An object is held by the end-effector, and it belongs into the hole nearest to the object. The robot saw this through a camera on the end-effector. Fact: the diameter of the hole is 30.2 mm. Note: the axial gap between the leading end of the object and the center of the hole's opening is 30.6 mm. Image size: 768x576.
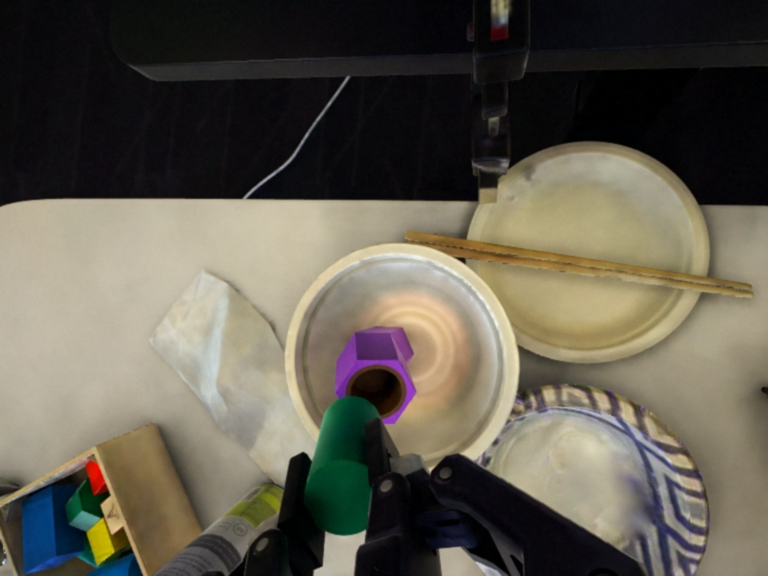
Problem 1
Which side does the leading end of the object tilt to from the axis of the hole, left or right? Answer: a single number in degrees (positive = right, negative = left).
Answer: 2
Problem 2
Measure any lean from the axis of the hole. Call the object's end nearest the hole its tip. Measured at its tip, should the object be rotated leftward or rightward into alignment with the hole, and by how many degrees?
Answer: Leftward, 2°
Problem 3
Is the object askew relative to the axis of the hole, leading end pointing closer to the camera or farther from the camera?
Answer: Farther
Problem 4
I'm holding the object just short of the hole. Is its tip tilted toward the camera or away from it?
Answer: Away from the camera.
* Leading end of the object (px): [351, 423]
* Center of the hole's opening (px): [376, 392]
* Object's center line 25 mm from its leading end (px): [349, 449]
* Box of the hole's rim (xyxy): [350, 368, 401, 416]
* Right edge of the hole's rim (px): [401, 390]
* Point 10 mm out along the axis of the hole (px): [377, 401]
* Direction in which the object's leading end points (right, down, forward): [-0.04, -0.12, 0.99]
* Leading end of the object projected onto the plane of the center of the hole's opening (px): [351, 394]
